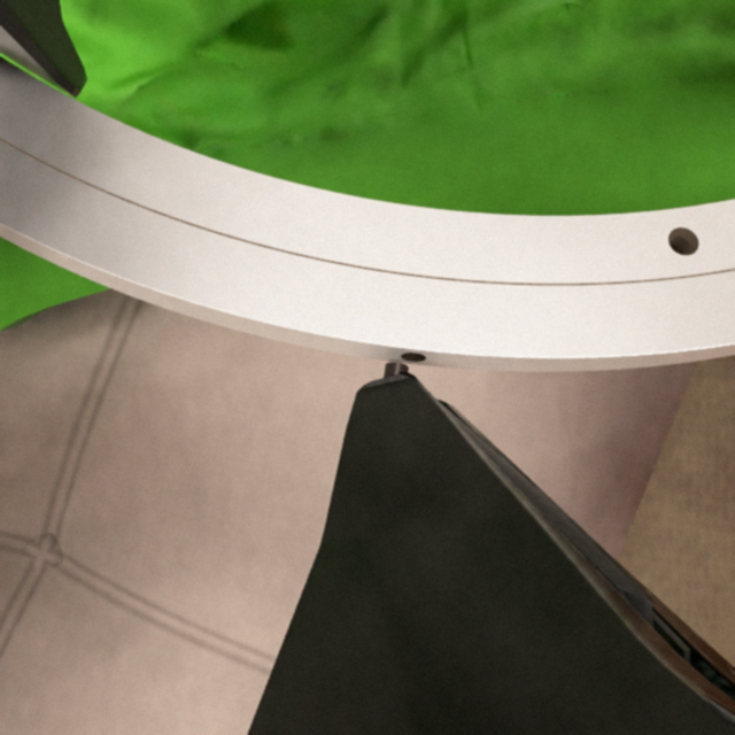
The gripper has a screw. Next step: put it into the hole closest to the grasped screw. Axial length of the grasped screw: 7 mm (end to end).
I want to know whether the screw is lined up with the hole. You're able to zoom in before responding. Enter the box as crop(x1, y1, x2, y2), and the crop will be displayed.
crop(330, 320, 450, 440)
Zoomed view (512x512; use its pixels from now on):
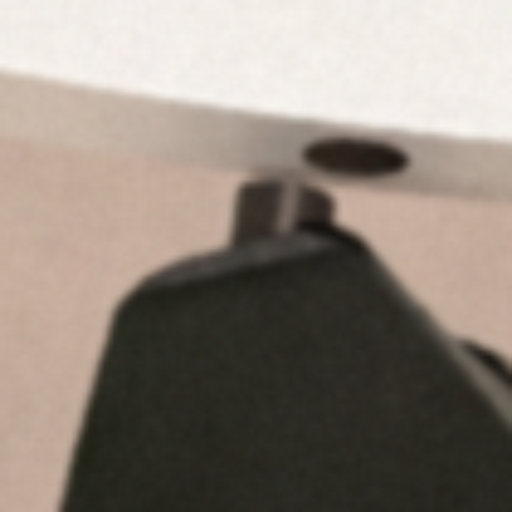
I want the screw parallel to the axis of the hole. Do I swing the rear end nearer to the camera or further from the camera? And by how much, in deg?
0°
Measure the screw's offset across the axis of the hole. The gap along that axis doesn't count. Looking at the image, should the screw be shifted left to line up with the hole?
No
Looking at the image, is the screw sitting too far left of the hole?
Yes
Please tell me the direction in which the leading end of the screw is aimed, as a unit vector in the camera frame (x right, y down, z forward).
[0.13, -0.94, 0.32]
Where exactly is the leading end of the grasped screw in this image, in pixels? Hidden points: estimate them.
[286, 197]
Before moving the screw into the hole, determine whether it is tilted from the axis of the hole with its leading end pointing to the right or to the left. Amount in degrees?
Right, 2°
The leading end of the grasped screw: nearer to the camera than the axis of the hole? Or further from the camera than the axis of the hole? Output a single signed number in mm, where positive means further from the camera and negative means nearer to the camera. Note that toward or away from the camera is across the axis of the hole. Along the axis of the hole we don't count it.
2
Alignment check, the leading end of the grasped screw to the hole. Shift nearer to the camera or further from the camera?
Nearer
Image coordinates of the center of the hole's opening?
[356, 157]
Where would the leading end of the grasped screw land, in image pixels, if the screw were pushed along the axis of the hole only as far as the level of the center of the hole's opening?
[288, 169]
